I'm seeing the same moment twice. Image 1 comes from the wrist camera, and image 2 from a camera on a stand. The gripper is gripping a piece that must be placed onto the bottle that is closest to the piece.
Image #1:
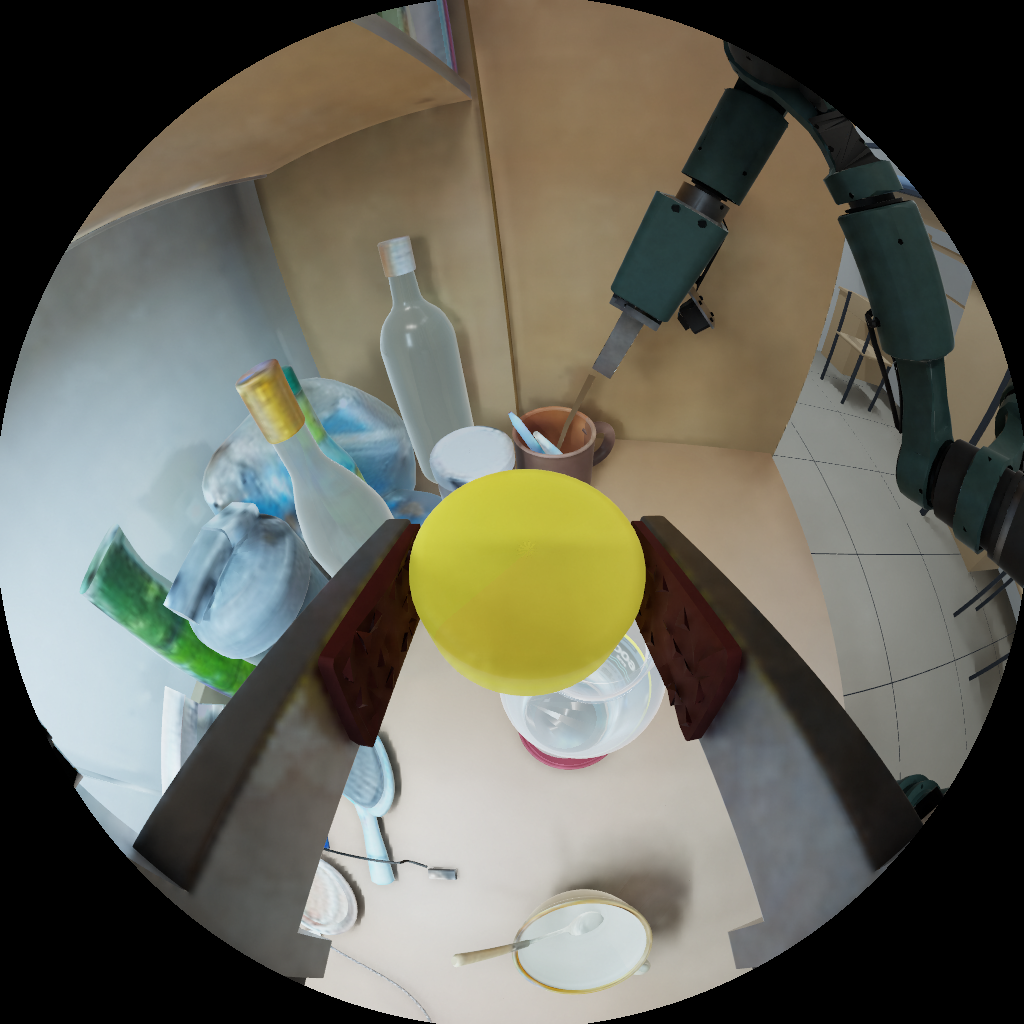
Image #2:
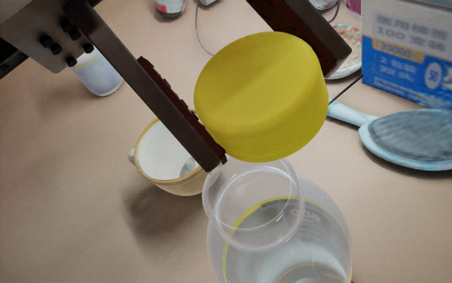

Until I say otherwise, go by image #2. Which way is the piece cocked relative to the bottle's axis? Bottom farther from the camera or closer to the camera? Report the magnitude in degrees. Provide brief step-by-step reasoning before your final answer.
If it were straight, the piece would be seen about 40° from end-on
It's seen about 40° from end-on
Its tail end leans 40 - 40 = 0°
So: 0 deg
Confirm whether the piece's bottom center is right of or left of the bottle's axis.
Right
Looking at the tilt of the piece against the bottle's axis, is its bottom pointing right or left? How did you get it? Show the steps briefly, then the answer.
Bottom at (267, 109)
10 mm back along its center line: (258, 91)
If it were straight, that would be at (260, 90)
The difference has a component of 2.8 px left
At about 3.24 px/mm, that's 2.8 / 3.24 = 0.9 mm
Its tail end leans asin(0.9 / 10) = 5° that way, so its bottom points right
So: Right
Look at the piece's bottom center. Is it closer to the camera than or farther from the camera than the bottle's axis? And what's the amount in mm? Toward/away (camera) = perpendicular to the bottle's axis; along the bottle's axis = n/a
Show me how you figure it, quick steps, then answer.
Image #2: bottom at (267, 109), bottle at (248, 188)
Image #1: bottom at (526, 596), bottle at (601, 624)
Let g be the gap along the axis, d the offset away from image #2's camera, and s the offset to the right in image #2
s ≈ 16.8 mm
In image #2 it looks 19.7 mm out along the axis: 0.51 g + 0.86 d - 0.1 s = 19.7
In image #1 it looks 0.5 mm out along the axis: 0.39 g - 0.92 d - 0.09 s = 0.5
Solving: g = 26.6 mm, d = 9.1 mm
So: Farther, 9.1 mm
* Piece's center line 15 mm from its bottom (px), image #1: (528, 557)
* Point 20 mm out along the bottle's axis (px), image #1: (612, 591)
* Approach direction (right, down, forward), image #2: [0.29, 0.55, 0.79]
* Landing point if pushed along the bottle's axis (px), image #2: (281, 152)
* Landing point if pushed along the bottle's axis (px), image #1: (532, 639)
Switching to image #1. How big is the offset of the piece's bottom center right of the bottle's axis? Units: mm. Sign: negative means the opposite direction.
-18.0
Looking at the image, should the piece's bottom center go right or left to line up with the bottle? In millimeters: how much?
Right, 18.0 mm
